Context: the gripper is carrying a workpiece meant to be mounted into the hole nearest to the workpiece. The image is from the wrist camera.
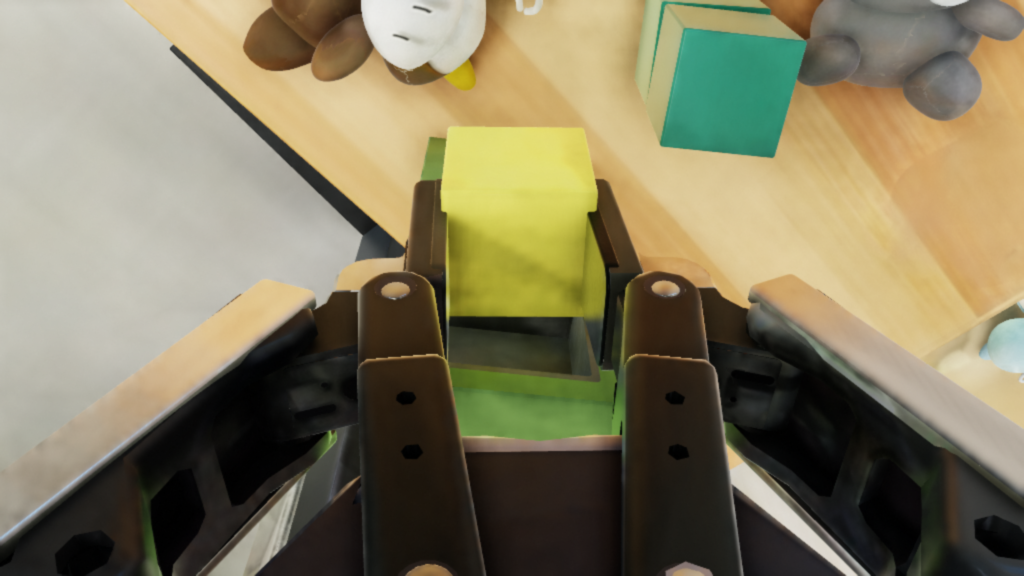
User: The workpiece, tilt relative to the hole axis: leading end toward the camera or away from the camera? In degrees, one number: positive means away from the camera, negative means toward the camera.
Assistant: +4
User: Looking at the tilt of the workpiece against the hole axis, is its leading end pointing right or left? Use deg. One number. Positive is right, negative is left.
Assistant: +6
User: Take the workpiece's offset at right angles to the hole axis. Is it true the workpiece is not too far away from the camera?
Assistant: No
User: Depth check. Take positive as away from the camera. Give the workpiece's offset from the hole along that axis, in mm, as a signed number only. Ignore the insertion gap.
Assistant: +5
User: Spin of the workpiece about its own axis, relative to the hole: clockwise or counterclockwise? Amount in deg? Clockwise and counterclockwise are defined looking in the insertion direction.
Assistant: Counterclockwise, 1°
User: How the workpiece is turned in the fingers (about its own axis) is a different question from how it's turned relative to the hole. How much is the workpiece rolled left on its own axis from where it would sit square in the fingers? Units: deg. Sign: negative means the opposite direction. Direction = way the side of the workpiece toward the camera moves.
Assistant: 0
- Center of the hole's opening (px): (508, 320)
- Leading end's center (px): (514, 277)
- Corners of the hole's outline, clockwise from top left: (435, 272), (578, 287), (592, 376), (423, 359)
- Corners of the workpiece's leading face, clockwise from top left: (451, 242), (575, 243), (587, 318), (445, 317)
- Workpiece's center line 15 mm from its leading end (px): (516, 218)
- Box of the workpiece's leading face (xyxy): [445, 242, 587, 318]
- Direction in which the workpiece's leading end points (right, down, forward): [-0.02, 0.81, 0.58]
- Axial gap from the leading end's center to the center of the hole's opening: 8 mm
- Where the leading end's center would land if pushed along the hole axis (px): (510, 308)
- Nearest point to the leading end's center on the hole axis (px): (513, 289)
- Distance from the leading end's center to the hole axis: 5 mm
